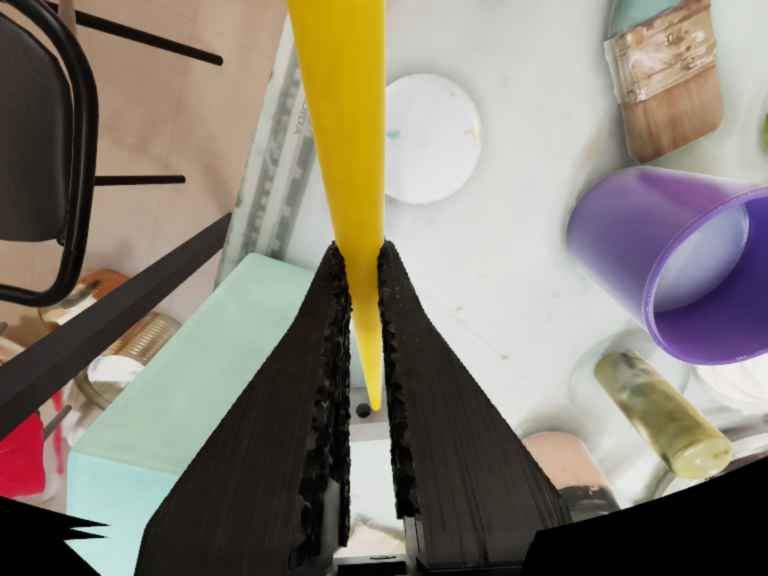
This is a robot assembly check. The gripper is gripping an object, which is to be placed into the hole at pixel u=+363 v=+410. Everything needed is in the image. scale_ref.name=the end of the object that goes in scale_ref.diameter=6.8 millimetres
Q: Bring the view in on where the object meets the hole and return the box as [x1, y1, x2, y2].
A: [320, 360, 420, 460]
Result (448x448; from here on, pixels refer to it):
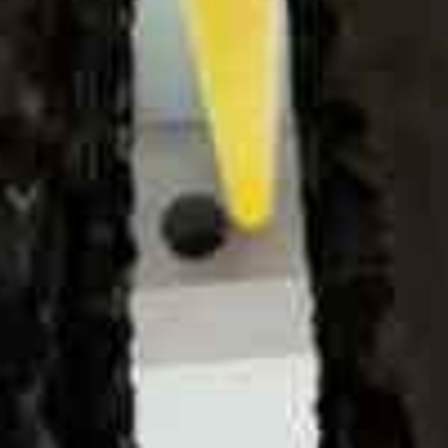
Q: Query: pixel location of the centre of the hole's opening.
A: (194, 226)
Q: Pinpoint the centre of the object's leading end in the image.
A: (251, 204)
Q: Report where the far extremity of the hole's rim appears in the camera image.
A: (191, 193)
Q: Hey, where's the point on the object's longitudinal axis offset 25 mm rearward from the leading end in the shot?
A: (246, 154)
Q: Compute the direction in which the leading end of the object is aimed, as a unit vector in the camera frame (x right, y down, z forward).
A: [0.01, 0.52, 0.85]
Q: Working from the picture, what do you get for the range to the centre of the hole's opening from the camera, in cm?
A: 25.7 cm
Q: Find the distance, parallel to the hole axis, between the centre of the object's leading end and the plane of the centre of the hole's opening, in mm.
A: 1 mm
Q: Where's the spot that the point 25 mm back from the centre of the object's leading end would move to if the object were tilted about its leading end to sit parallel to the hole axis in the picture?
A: (247, 134)
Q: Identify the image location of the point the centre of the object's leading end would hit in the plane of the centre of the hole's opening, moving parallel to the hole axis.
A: (251, 207)
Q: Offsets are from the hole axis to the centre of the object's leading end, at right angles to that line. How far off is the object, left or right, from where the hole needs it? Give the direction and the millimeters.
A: 8 mm right
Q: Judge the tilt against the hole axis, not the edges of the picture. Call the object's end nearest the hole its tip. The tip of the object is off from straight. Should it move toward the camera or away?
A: toward
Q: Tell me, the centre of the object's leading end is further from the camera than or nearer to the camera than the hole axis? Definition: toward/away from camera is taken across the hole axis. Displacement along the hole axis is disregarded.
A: further
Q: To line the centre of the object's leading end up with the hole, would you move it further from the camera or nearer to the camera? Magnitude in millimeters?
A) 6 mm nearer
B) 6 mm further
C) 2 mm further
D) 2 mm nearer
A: D
